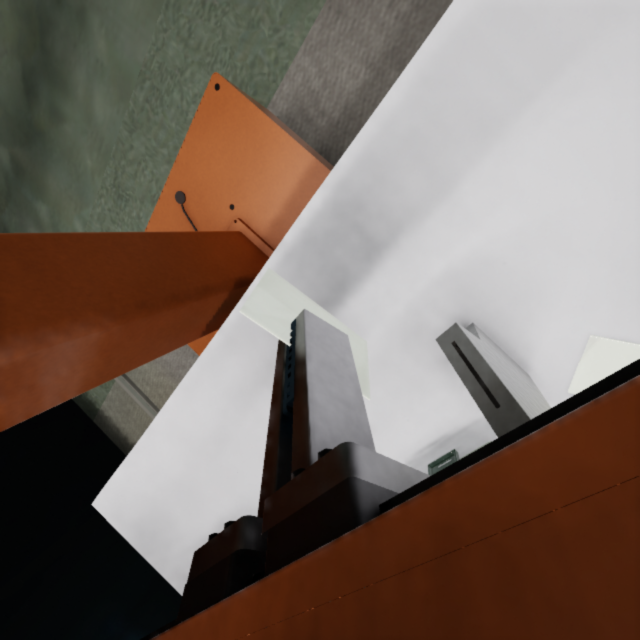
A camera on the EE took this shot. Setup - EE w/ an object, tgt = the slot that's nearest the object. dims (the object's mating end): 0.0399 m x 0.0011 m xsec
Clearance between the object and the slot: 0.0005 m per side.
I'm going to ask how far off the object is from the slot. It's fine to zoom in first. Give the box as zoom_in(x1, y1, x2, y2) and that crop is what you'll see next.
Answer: zoom_in(210, 180, 590, 560)
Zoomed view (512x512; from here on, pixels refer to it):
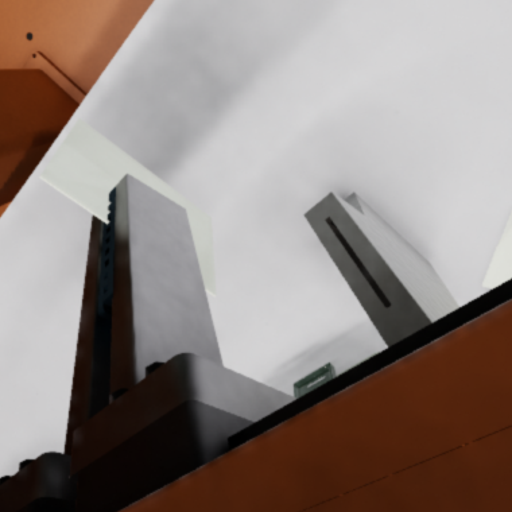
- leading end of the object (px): [213, 253]
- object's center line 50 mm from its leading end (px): [95, 167]
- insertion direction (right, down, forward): [0.78, 0.42, 0.46]
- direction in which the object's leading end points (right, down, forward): [0.78, 0.58, 0.24]
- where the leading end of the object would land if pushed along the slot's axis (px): [287, 290]
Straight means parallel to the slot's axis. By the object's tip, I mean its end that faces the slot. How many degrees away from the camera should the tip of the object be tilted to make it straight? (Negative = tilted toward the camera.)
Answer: 14°
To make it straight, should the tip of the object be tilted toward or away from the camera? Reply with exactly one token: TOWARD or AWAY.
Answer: AWAY
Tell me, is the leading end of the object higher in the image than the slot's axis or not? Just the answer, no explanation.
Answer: no
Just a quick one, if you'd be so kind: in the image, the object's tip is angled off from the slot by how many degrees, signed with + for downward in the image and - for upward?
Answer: +7°
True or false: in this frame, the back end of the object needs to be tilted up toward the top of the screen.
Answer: False
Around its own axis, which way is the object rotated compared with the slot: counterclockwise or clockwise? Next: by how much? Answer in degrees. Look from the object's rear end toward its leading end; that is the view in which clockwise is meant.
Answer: clockwise, 3°
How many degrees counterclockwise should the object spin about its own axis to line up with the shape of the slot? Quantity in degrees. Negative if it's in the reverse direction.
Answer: 3
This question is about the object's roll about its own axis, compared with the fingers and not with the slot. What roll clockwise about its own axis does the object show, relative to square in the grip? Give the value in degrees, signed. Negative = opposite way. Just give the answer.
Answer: 2
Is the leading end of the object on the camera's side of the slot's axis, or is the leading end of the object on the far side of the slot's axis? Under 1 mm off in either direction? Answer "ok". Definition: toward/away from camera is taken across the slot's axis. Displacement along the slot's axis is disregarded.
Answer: far side
